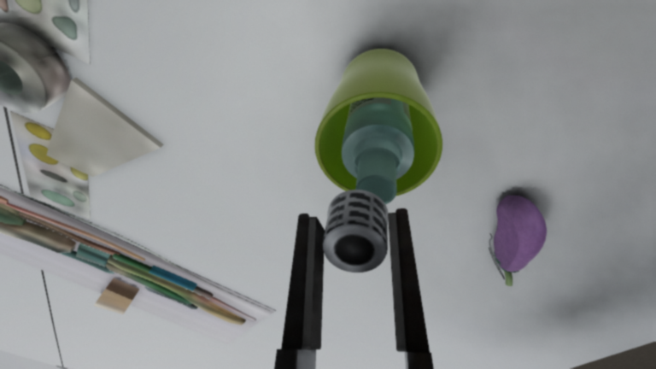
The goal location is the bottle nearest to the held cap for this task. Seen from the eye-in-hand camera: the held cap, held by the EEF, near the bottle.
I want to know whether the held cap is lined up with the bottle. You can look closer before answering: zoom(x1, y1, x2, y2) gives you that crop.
zoom(290, 130, 450, 290)
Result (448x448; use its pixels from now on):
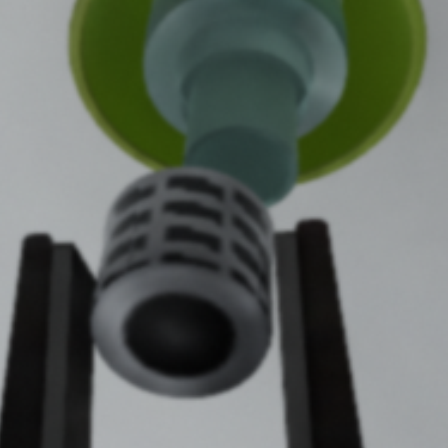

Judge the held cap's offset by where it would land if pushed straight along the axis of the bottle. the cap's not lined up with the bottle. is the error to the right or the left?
to the left

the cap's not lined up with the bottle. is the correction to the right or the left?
to the right

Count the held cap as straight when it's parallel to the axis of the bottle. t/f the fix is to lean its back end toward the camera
false

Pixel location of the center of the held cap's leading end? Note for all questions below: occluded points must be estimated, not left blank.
(188, 238)

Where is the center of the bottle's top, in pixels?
(240, 171)

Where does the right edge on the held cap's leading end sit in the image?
(275, 244)

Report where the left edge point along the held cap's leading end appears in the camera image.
(104, 233)

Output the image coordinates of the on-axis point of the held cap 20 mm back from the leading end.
(180, 321)

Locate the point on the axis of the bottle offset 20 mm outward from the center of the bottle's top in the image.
(237, 253)

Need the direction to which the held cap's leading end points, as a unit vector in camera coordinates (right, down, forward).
[0.14, -0.50, 0.85]

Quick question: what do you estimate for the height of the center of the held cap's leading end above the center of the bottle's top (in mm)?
17.4 mm

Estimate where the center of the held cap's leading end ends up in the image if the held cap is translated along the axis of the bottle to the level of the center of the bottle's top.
(194, 168)

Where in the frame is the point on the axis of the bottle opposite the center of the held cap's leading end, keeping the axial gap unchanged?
(238, 242)

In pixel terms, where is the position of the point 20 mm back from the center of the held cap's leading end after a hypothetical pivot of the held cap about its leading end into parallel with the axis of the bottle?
(180, 337)
